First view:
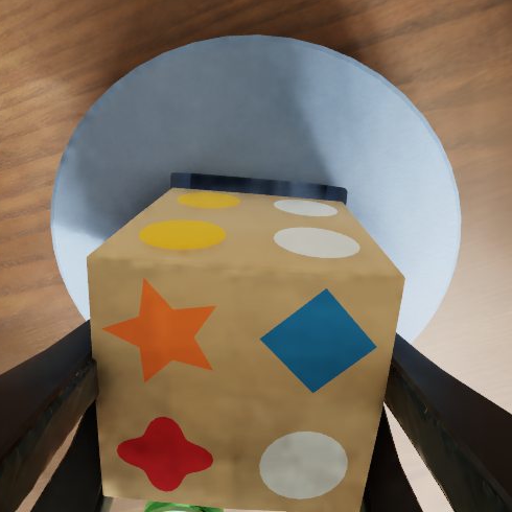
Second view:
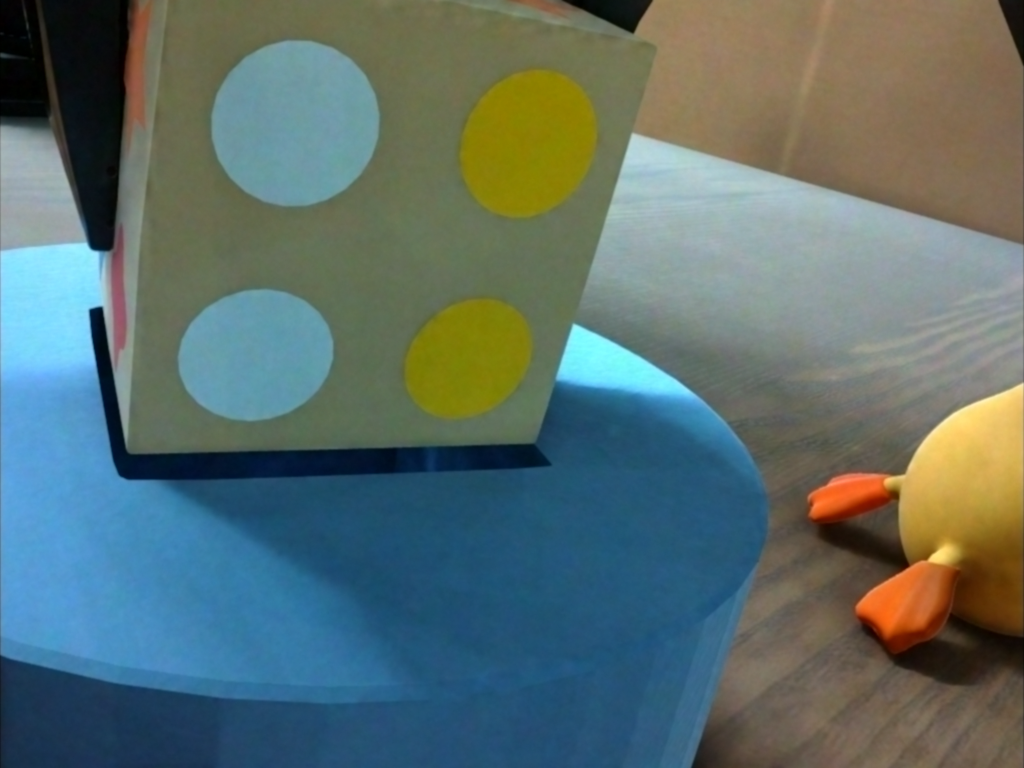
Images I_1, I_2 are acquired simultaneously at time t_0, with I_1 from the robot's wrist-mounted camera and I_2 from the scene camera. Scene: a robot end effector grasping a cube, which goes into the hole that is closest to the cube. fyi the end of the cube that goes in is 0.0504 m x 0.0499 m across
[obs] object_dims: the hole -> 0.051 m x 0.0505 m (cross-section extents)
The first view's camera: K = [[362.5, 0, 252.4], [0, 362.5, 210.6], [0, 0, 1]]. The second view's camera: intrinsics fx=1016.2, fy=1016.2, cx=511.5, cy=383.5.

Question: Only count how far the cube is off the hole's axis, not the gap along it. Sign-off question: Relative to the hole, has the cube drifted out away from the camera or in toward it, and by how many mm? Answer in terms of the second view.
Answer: Out away from the camera, 3.2 mm
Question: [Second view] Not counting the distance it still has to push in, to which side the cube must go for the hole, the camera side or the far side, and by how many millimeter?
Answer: To the camera side, 3.2 mm.
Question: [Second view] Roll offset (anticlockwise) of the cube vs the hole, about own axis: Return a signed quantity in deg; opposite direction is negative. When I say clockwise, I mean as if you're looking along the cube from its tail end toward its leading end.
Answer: 1
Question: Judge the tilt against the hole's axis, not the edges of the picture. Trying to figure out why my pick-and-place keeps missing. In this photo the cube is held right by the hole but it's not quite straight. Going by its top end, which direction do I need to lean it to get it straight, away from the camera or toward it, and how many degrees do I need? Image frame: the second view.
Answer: Away from the camera, 6°
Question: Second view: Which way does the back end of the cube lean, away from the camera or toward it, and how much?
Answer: Toward the camera, 6 degrees.
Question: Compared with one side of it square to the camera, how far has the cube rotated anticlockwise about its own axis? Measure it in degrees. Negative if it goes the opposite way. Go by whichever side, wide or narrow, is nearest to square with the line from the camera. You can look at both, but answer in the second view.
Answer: 17
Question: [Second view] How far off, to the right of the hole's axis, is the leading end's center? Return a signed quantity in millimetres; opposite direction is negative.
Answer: -0.7
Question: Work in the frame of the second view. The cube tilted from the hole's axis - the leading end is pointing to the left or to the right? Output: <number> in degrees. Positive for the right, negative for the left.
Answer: -1
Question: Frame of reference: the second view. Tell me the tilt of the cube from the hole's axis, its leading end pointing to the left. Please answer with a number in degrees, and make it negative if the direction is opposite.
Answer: 1
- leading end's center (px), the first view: (249,271)
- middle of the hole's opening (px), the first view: (251,258)
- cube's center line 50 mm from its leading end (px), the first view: (239,401)
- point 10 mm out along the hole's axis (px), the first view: (250,276)
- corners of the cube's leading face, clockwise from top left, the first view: (171,185), (342,200), (319,348), (168,334)
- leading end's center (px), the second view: (302,355)
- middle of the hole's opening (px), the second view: (305,381)
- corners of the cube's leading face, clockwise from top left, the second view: (93,269), (415,285), (538,451), (126,464)
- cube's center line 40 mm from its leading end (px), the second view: (349,50)
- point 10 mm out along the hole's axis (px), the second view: (314,309)
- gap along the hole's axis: 2.3 mm
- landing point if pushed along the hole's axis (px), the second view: (300,371)
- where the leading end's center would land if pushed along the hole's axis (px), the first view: (250,267)
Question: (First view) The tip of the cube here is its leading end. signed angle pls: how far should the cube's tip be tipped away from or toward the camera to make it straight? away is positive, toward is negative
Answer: -6°
